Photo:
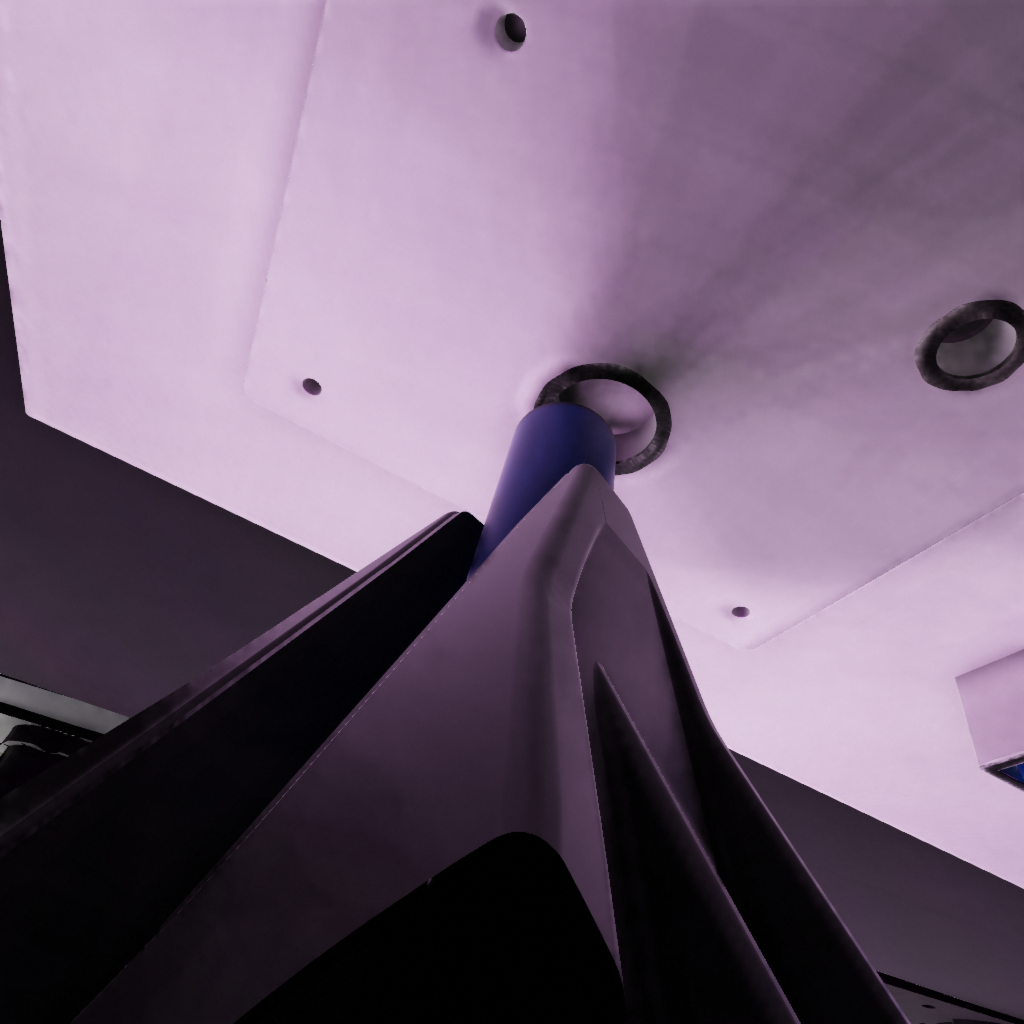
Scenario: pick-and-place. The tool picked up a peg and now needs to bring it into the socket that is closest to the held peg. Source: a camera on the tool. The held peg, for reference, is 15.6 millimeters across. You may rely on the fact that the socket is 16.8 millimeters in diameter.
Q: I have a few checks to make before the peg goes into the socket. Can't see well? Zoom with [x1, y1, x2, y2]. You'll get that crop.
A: [420, 270, 720, 570]
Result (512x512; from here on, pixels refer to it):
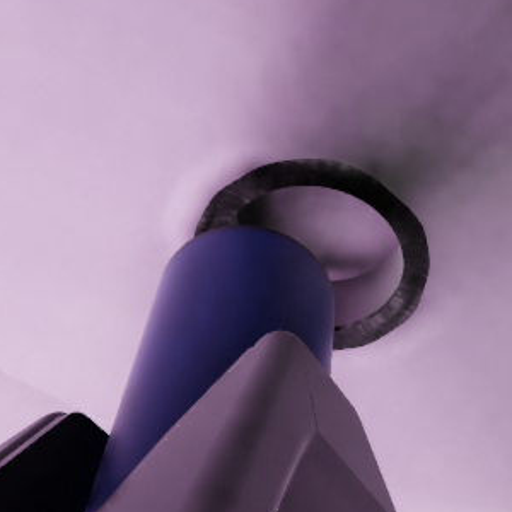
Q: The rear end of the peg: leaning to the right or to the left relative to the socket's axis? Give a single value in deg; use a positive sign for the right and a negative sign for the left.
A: 2
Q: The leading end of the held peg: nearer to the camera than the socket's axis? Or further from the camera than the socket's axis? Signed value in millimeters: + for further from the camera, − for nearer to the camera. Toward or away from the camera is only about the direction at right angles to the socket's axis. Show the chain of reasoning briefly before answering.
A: Leading end at (245, 302), socket at (310, 263)
Gap along the axis ≈ 7.5 mm
Pushed straight in, it lands at (259, 251)
Its miss has a component of 0.3 px nearer to the camera
Scale that way ≈ 8.65 px/mm
Offset = 0.3 / 8.65 = 0.0 mm
=> 0.0
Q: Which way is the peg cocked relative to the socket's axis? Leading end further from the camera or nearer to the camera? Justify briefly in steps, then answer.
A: Leading end at (245, 302)
10 mm back along its center line: (233, 364)
If it were straight, that would be at (225, 380)
The difference has a component of 15.4 px nearer to the camera
At about 8.83 px/mm, that's 15.4 / 8.83 = 1.7 mm
Its rear end leans asin(1.7 / 10) = 10° that way, so its leading end points further from the camera
=> further
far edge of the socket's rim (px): (293, 330)
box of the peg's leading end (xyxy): [158, 222, 335, 376]
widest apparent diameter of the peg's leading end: 177 px
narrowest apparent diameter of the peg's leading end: 153 px
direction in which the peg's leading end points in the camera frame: [0.16, -0.58, 0.80]
